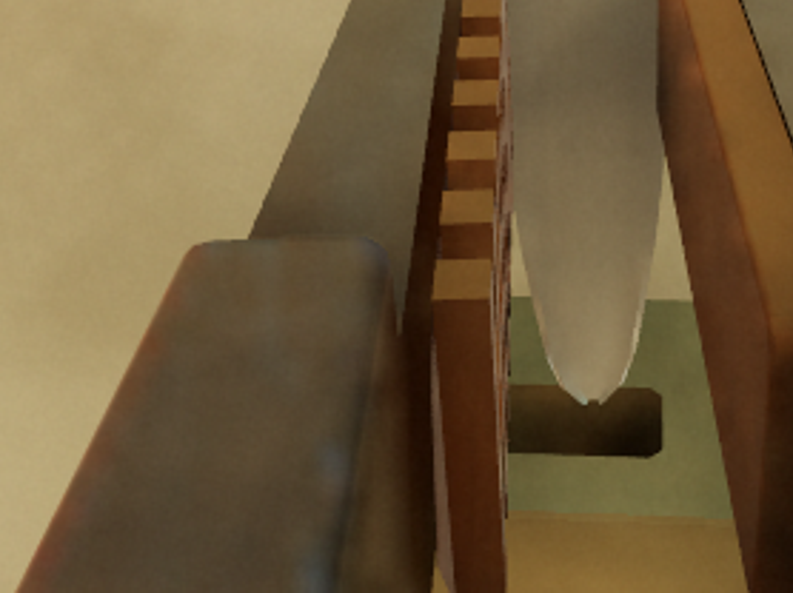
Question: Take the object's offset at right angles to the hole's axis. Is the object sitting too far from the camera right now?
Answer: No
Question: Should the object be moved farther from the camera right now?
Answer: Yes
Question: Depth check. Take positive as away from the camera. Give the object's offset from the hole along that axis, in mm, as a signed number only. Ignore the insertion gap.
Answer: -4.5
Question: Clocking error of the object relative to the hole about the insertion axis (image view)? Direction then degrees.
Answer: CCW 7.7 deg
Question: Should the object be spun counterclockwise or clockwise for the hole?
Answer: Clockwise
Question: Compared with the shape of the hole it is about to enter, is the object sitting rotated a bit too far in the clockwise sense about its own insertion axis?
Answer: No
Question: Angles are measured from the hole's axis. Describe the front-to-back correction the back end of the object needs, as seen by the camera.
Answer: Leaning toward the camera
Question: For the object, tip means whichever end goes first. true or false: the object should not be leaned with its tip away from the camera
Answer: false
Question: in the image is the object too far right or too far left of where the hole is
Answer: too far right
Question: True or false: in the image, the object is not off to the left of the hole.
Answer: True
